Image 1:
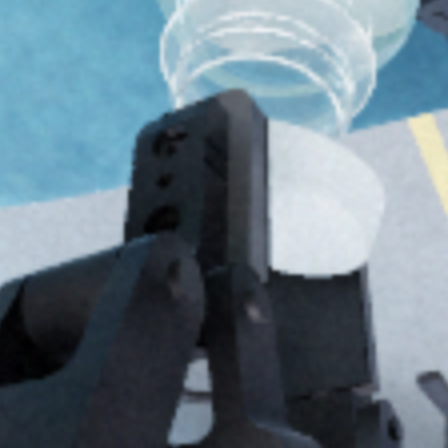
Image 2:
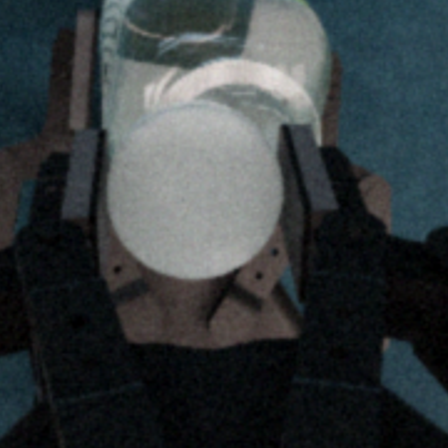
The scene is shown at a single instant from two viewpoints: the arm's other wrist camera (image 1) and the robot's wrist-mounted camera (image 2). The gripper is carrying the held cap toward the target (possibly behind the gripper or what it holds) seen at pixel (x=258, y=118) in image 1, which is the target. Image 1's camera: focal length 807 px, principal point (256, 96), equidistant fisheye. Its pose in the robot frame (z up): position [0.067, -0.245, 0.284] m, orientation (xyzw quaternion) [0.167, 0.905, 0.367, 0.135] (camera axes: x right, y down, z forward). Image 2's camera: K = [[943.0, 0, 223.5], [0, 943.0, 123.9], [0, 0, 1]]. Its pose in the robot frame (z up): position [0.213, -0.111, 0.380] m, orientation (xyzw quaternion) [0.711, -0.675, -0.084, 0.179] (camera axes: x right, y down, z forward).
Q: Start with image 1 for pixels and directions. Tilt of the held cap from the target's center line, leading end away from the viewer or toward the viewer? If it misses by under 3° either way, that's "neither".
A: Toward
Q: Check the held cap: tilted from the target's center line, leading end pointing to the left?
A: No
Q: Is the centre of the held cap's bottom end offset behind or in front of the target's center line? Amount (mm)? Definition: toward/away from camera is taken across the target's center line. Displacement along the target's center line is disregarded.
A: 9.5 mm behind
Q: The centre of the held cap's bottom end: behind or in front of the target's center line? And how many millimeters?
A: 9.5 mm behind
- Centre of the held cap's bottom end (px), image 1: (288, 177)
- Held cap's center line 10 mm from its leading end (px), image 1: (272, 222)
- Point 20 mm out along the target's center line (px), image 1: (245, 202)
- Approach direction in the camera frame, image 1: [0.12, -0.71, 0.69]
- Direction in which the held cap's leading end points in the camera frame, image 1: [0.32, -0.78, 0.54]
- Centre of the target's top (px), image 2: (241, 167)
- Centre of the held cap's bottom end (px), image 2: (193, 184)
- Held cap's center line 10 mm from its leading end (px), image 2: (195, 192)
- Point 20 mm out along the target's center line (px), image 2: (254, 205)
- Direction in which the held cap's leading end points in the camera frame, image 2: [-0.07, -0.12, 0.99]
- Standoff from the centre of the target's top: 5.7 mm
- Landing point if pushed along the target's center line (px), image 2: (191, 173)
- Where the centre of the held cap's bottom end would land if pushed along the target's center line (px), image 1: (290, 155)
